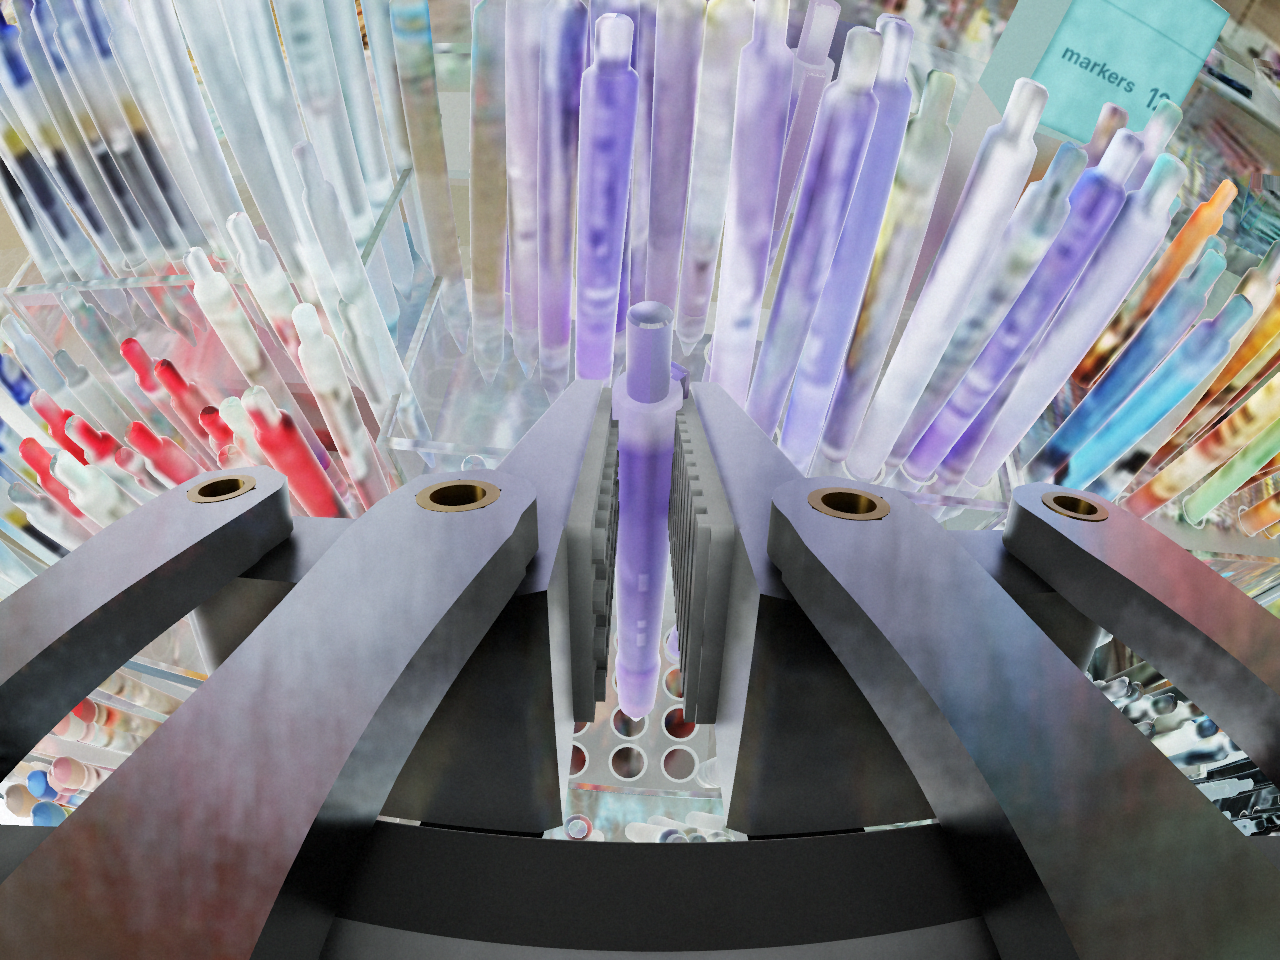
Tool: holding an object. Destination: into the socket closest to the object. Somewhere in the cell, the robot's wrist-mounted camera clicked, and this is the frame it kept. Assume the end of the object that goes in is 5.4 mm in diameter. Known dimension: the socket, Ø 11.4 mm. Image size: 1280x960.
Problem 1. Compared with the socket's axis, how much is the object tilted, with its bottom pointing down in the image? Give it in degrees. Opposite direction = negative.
+13
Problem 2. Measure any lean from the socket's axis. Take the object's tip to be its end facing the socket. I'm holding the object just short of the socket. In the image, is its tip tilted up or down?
Down
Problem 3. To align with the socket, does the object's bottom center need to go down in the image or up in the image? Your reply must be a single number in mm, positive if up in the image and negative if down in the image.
+3
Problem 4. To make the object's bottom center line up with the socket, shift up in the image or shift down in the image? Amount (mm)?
up, 3 mm
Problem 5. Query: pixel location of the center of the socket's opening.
[629, 721]
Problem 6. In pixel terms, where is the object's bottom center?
[635, 719]
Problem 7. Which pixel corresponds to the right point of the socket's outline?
[645, 721]
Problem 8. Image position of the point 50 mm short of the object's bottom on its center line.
[638, 651]
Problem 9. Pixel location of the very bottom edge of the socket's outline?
[629, 736]
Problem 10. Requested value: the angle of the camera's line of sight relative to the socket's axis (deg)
8°
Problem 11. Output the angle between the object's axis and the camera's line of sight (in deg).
19°
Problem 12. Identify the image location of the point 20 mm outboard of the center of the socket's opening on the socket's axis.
[633, 714]
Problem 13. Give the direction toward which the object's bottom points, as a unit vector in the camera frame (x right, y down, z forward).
[-0.02, 0.65, 0.76]
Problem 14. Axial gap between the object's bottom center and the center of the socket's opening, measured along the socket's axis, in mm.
Can't tell exactly when looking along the axis: probably 23 to 48 mm. A look from the side would help.
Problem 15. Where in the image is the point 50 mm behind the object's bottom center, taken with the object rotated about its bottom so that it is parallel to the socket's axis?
[651, 694]
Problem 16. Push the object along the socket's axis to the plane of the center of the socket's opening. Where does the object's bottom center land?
[629, 729]
